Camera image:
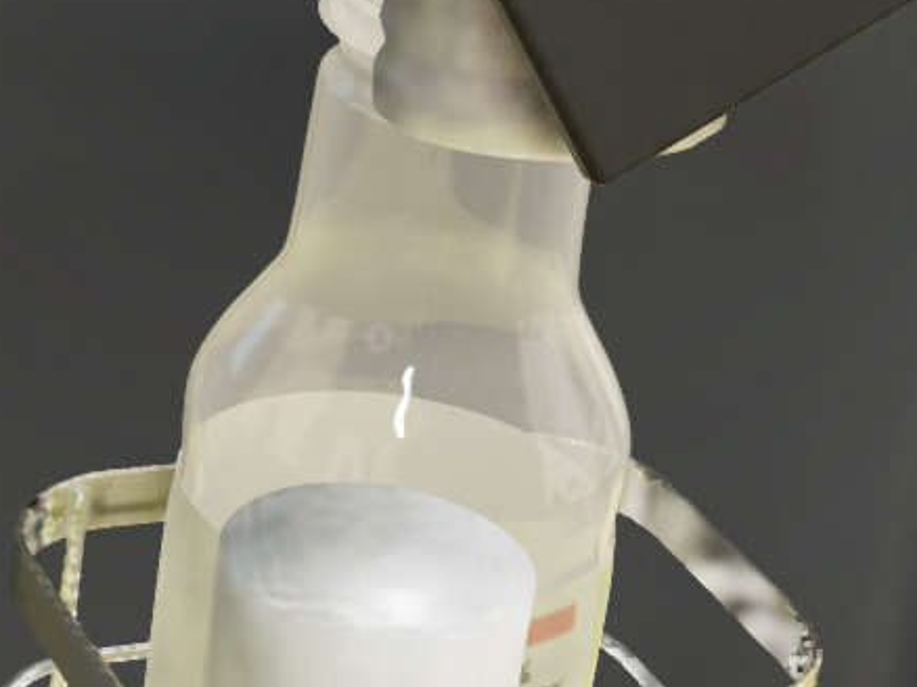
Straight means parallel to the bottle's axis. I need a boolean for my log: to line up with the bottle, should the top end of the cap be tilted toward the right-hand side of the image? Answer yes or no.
yes

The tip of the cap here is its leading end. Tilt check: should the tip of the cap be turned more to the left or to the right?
left

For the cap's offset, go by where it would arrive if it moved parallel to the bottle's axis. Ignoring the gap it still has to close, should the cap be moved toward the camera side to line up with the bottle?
Yes

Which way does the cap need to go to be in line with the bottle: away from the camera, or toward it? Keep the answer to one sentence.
It needs to go toward the camera.

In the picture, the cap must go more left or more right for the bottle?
More left

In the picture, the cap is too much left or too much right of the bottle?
Too much right

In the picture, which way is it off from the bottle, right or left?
right

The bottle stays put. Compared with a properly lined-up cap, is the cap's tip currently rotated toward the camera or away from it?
The tip is rotated 8° toward the camera.

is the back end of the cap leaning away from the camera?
yes

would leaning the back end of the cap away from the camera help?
no
